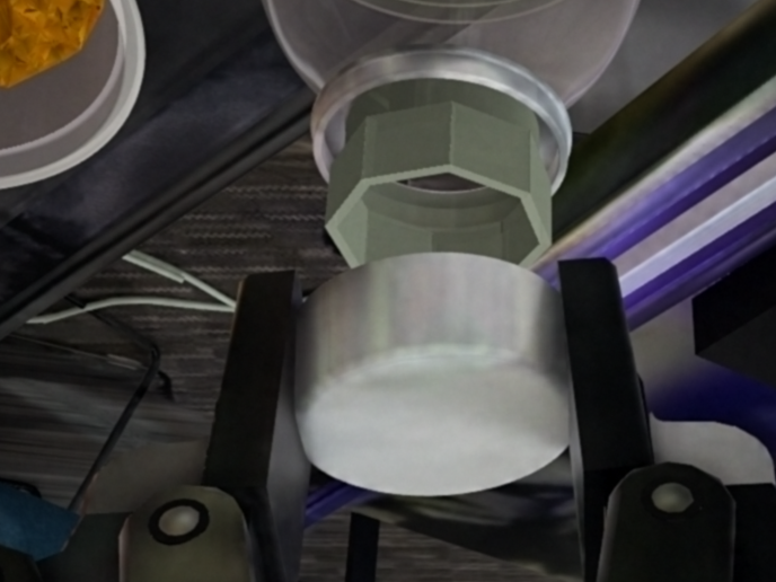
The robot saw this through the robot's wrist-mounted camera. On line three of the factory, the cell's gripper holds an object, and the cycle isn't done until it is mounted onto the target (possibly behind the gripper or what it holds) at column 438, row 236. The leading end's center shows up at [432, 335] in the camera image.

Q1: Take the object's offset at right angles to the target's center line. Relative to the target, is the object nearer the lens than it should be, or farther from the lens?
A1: Nearer
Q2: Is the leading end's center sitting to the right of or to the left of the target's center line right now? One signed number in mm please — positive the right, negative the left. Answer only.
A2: -0.2
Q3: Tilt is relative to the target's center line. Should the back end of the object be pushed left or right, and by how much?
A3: Left, 5°
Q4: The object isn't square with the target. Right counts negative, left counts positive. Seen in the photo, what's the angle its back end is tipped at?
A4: -5°
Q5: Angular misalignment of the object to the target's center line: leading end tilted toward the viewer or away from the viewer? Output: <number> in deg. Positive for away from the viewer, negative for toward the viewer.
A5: 1
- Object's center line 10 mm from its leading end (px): [436, 406]
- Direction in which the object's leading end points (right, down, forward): [-0.05, -0.85, 0.53]
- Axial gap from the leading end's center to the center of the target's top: 16.1 mm
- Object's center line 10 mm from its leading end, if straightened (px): [428, 406]
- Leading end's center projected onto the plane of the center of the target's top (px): [437, 228]
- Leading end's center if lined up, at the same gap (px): [433, 341]
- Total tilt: 5 deg
